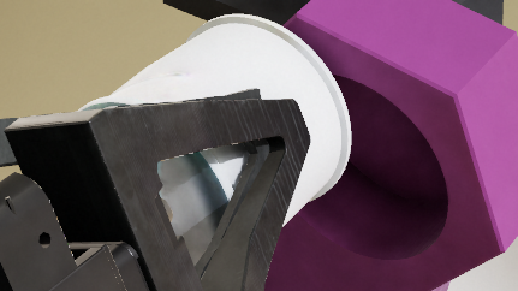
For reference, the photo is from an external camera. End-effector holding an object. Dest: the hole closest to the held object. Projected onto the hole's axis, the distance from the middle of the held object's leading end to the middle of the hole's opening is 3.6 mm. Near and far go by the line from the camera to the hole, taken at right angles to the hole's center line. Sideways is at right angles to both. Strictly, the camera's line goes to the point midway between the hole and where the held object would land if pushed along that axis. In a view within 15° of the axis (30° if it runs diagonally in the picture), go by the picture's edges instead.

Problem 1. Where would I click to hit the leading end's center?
[263, 109]
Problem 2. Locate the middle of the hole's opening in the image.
[350, 169]
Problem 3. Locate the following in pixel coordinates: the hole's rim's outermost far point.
[299, 214]
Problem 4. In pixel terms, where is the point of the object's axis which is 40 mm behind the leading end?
[161, 190]
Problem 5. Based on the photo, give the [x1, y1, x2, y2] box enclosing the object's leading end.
[180, 13, 352, 200]
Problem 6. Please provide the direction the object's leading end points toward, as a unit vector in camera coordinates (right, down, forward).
[0.57, -0.49, 0.66]
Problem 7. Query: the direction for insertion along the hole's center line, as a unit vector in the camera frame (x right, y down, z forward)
[0.58, -0.56, 0.59]
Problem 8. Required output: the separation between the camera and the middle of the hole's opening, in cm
33.3 cm
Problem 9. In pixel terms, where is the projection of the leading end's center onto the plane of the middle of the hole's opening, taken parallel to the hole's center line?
[271, 102]
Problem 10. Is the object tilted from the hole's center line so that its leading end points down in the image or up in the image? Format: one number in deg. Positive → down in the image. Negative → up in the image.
3
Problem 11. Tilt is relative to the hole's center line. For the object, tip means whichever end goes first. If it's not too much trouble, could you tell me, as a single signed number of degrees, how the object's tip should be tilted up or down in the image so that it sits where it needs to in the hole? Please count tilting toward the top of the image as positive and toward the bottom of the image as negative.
+3°
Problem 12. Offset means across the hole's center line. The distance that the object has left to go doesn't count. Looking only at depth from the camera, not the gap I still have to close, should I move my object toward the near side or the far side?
Toward the near side.
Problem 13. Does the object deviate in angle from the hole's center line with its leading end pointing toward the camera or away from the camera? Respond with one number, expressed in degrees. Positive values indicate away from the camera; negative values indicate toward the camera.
6
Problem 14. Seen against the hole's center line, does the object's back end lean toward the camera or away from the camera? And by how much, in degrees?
Toward, 6°
